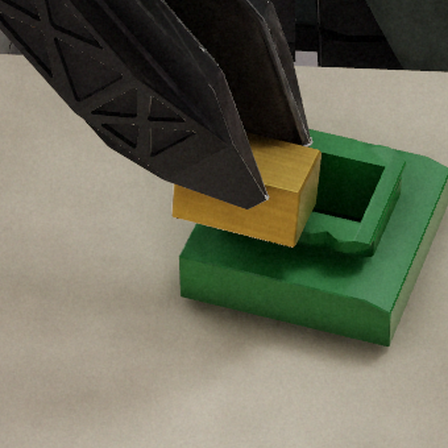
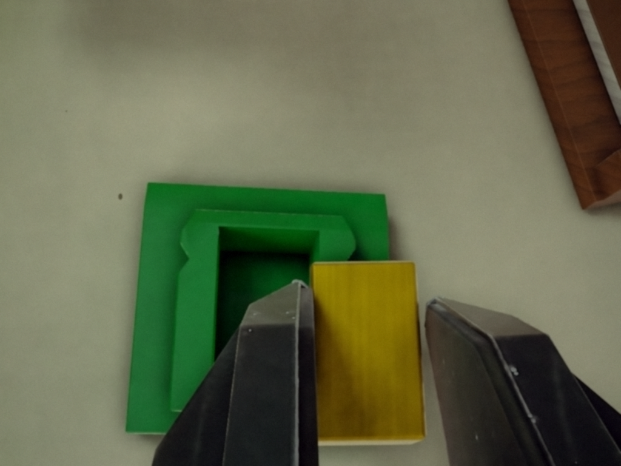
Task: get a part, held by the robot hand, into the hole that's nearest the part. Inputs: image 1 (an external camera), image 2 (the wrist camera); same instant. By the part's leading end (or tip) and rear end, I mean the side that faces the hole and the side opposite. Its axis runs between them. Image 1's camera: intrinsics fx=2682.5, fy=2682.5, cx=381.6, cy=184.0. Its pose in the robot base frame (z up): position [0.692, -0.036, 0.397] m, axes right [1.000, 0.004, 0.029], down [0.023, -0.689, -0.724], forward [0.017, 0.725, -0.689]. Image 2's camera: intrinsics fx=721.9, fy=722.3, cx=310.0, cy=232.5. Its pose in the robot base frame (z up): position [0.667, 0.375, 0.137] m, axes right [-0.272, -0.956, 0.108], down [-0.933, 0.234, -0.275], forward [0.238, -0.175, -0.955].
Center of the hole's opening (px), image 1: [309, 179]
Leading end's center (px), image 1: [243, 211]
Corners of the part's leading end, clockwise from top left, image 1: [194, 173], [316, 204], [294, 250], [169, 219]
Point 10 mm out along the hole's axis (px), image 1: [309, 143]
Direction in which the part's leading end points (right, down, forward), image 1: [-0.10, 0.79, 0.61]
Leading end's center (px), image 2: [361, 361]
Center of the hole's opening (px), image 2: [266, 307]
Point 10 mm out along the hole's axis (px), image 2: [270, 295]
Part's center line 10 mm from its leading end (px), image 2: [364, 351]
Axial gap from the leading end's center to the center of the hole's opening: 2 mm
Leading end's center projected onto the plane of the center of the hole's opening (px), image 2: [358, 363]
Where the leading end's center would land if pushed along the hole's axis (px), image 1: [243, 220]
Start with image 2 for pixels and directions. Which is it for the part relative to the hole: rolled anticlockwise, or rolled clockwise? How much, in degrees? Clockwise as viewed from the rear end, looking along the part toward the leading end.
Anticlockwise, 1.4°
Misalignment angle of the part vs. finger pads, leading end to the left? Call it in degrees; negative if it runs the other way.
-0.1
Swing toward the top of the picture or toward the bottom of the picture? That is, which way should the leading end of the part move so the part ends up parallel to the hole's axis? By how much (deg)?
Up, 2.5°
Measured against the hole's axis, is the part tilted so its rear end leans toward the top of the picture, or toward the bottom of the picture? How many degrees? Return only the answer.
Up, 2.5°
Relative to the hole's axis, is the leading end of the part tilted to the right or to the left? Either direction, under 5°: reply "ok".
Right
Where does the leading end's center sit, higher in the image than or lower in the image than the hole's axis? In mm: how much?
Lower, 9 mm
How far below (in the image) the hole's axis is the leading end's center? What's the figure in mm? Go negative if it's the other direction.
9
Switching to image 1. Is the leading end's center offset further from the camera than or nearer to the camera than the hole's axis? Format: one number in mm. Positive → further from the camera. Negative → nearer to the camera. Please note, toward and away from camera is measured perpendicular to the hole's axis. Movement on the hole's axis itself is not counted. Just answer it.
-12
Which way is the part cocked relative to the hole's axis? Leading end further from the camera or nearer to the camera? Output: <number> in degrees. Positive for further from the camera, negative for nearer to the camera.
-5.8
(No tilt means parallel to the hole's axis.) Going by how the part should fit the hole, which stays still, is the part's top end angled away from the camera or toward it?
The top end is angled 5.8 degrees away from the camera.
